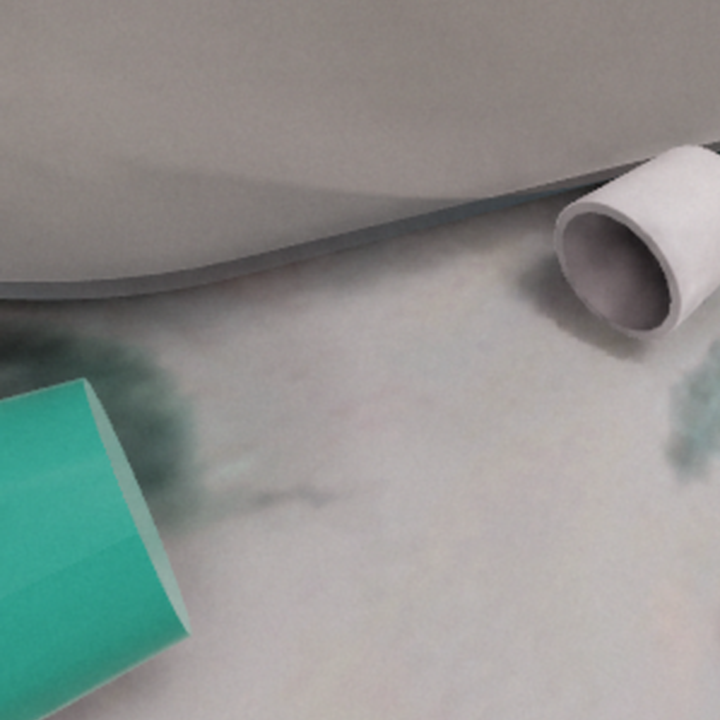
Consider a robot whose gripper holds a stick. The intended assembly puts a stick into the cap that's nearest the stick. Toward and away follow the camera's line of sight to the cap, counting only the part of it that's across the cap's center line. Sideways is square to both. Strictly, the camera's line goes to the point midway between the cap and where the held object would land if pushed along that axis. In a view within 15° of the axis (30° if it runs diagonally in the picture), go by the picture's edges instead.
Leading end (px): (141, 505)
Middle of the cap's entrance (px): (614, 274)
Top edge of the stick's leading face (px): (87, 379)
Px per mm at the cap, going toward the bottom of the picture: 6.7
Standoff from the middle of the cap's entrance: 0.048 m
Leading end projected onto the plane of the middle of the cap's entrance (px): (611, 215)

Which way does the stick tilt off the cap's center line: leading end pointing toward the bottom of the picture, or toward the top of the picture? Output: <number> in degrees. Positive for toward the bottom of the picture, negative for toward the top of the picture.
14.7

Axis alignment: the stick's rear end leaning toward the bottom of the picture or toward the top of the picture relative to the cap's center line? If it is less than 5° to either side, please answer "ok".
Up

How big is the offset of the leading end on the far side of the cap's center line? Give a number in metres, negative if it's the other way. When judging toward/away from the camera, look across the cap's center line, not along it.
-0.008

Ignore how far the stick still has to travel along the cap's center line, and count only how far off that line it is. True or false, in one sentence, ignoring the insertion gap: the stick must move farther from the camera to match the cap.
True, it must move farther from the camera.

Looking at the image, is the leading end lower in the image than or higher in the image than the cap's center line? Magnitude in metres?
Higher, 0.007 m

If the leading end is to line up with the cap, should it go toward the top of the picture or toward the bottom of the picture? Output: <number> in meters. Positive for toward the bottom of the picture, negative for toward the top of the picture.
0.007
